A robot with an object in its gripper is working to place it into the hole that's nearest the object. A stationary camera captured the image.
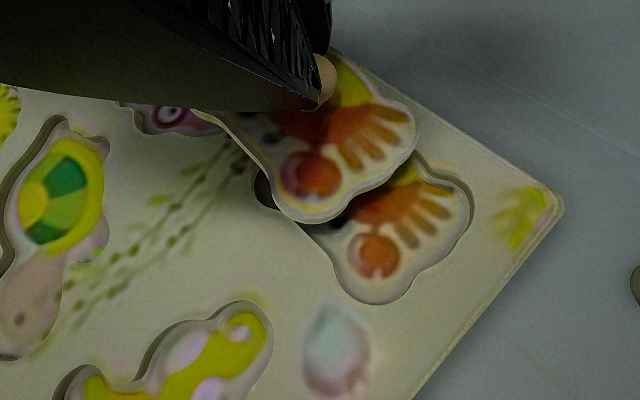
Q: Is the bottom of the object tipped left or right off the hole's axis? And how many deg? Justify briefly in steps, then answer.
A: Bottom at [299, 112]
10 mm back along its center line: [299, 86]
If it were straight, that would be at [291, 85]
The difference has a component of 7.4 px right
At about 4.16 px/mm, that's 7.4 / 4.16 = 1.8 mm
Its top leans asin(1.8 / 10) = 10° that way, so its bottom points left
Final answer: Left, 10 degrees
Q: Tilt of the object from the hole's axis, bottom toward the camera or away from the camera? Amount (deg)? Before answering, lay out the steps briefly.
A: If it were straight, the object would be seen about 40° from end-on
It's seen about 37° from end-on
Its top leans 40 - 37 = 3° toward the camera, so its bottom points away from the camera
Final answer: Away, 3 degrees
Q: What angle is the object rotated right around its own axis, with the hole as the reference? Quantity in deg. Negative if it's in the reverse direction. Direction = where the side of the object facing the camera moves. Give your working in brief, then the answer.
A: Across its bottom, its midline runs from [232, 158] to [356, 72]
Matched to the hole, that would run from [233, 158] to [356, 72]
So it's rolled about 1° left
Final answer: -1
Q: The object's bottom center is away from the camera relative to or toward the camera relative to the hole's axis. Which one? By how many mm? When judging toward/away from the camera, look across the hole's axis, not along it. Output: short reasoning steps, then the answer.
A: Bottom at [299, 112], hole at [354, 189]
Gap along the axis ≈ 14.9 mm
Pushed straight in, it lands at [308, 142]
Its miss has a component of 54.6 px away from the camera
Scale that way ≈ 2.91 px/mm
Offset = 54.6 / 2.91 = 18.8 mm
Final answer: Away, 18.8 mm
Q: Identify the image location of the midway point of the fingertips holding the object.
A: [308, 79]
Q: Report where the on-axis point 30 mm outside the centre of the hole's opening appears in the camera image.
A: [352, 128]
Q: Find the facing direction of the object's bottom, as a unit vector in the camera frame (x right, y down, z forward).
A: [-0.06, 0.35, 0.93]
